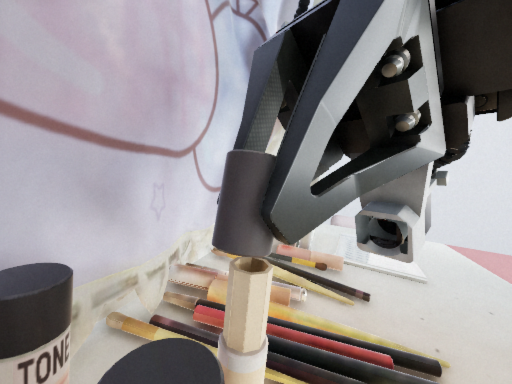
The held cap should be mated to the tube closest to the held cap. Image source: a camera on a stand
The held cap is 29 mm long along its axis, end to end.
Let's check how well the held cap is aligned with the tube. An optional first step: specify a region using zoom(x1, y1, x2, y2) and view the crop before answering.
zoom(110, 150, 310, 350)
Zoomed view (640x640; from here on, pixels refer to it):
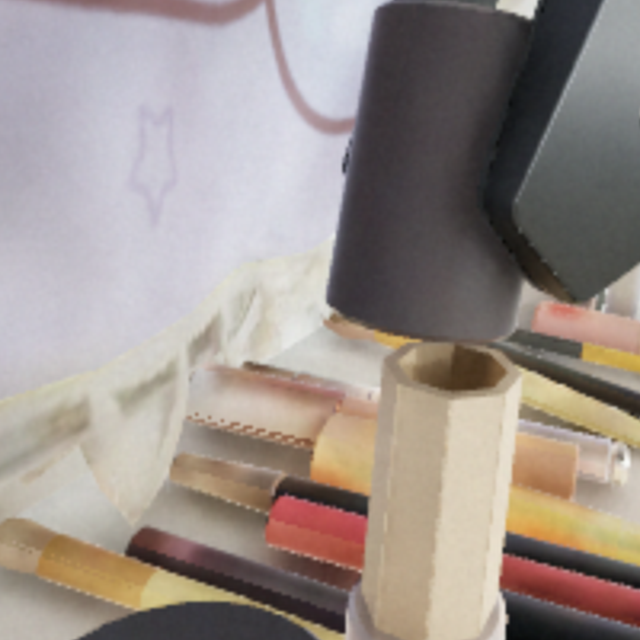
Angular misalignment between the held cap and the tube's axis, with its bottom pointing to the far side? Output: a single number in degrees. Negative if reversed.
-8
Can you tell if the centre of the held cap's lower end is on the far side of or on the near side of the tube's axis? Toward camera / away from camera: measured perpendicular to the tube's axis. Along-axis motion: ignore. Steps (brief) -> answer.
Bottom at (420, 317), tube at (453, 366)
Gap along the axis ≈ 6.1 mm
Pushed straight on, it lands at (414, 377)
Its miss has a component of 14.8 px to the near side
Scale that way ≈ 4.34 px/mm
Offset = 14.8 / 4.34 = 3.4 mm
Final answer: Near side
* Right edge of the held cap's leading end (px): (515, 332)
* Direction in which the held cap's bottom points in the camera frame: [-0.16, 0.99, -0.03]
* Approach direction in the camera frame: [-0.11, 0.99, 0.10]
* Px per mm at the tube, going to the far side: 4.2
